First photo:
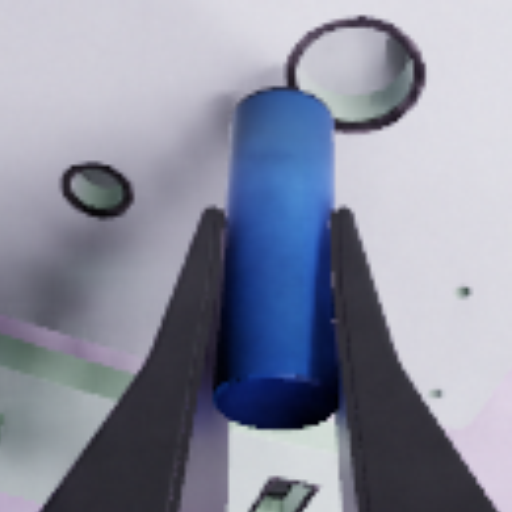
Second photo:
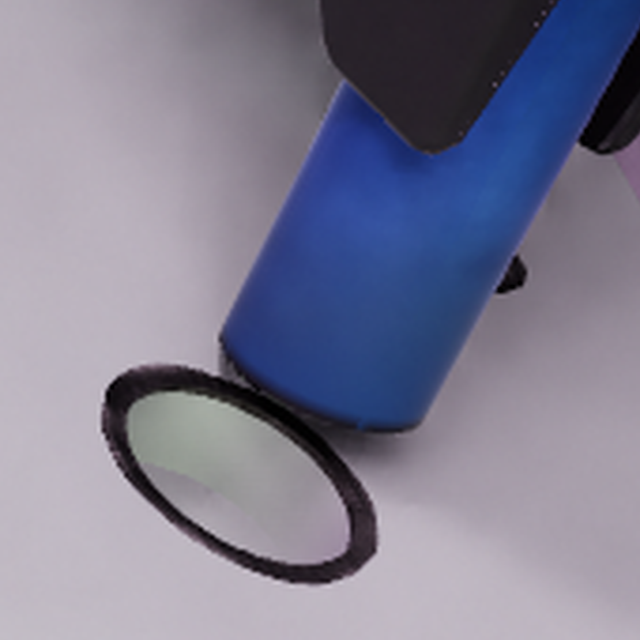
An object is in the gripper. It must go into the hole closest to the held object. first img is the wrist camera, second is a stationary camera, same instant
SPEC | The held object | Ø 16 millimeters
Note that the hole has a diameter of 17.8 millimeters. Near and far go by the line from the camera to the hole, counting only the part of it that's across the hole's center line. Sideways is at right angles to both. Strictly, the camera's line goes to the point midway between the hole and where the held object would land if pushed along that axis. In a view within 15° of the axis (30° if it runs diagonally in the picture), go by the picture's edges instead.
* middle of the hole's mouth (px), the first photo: x=355, y=76
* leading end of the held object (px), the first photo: x=282, y=120
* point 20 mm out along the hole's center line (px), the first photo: x=359, y=157
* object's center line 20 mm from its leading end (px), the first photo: x=279, y=221
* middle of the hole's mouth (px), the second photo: x=241, y=472
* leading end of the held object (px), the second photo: x=319, y=379
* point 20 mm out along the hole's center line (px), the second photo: x=400, y=259
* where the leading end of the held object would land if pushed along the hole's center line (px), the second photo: x=301, y=402
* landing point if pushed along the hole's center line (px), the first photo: x=282, y=111
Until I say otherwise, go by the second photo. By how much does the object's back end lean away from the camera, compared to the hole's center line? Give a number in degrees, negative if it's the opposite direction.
6
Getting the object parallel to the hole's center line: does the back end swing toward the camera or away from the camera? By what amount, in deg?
toward, 6°
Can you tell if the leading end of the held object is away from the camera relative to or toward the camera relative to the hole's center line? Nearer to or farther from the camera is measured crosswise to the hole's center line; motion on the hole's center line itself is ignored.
away
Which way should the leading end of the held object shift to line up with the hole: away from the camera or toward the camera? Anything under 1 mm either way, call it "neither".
toward
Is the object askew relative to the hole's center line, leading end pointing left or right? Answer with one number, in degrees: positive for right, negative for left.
9
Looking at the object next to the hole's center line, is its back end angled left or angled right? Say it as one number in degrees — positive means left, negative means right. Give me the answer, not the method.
9
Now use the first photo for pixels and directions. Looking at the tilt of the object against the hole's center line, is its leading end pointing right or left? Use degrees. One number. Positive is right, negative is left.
0
